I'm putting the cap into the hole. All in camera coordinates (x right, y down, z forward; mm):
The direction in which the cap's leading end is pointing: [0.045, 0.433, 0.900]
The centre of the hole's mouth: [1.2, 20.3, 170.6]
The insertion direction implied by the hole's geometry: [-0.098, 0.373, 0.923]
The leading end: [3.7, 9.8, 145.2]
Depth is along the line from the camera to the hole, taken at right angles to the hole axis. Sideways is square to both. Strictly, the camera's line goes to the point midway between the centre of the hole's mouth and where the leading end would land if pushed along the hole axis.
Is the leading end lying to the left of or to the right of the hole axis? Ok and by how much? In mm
Left, 0.3 mm

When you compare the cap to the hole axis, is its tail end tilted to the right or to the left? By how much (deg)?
Left, 9 deg

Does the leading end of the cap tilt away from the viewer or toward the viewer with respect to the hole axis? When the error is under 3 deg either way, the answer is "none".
none
